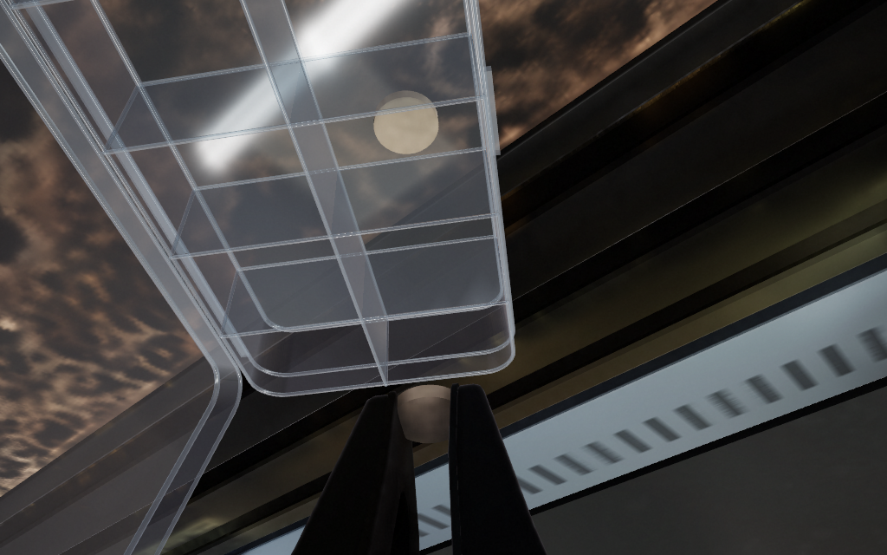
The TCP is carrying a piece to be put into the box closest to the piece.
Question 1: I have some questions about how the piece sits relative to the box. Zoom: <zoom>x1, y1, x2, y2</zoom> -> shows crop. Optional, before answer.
<zoom>280, 130, 620, 470</zoom>
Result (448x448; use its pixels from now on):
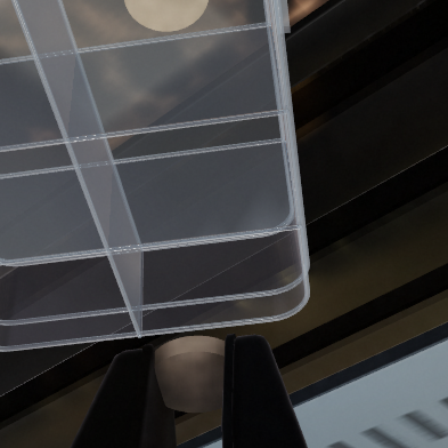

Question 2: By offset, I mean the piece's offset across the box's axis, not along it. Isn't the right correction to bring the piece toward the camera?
No

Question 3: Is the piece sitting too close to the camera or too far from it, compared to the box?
Too close

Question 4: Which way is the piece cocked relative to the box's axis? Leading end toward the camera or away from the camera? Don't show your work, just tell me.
Away

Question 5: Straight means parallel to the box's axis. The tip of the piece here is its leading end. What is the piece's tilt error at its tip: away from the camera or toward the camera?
The tip is off by 7° away from the camera.
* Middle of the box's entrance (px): (190, 186)
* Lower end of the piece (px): (196, 358)
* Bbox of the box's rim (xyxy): [70, 114, 297, 248]
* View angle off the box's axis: 47 degrees
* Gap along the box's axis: 30.6 mm
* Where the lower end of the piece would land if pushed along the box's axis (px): (190, 179)
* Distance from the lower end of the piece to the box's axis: 1.6 mm
